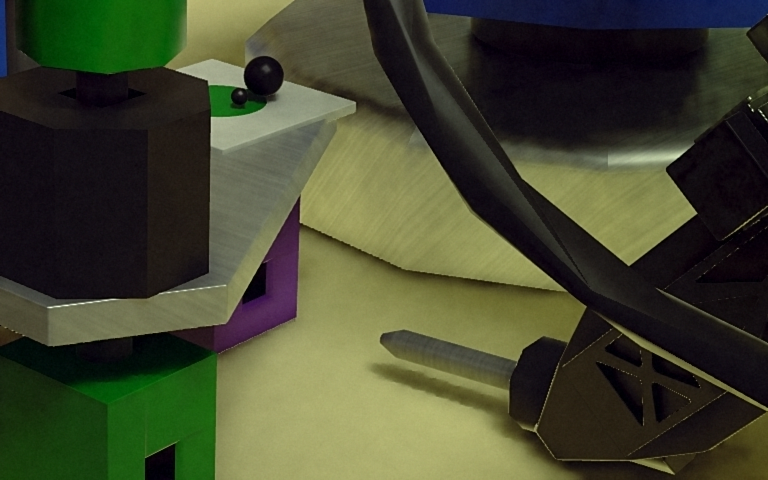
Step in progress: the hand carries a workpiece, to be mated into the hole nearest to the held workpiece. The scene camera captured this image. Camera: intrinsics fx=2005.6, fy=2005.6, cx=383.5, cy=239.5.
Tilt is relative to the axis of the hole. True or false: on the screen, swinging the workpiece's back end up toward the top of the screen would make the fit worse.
True
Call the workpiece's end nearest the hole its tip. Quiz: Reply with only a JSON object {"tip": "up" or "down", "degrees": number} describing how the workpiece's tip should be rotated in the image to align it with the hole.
{"tip": "up", "degrees": 4}
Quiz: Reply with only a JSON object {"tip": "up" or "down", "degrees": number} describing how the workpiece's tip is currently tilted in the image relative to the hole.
{"tip": "down", "degrees": 4}
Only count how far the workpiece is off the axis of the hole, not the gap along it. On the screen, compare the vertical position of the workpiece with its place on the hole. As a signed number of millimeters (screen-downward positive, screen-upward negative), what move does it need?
-0.9 mm
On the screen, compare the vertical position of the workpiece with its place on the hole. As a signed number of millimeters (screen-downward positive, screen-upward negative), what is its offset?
+0.9 mm
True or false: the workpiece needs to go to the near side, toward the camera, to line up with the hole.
True
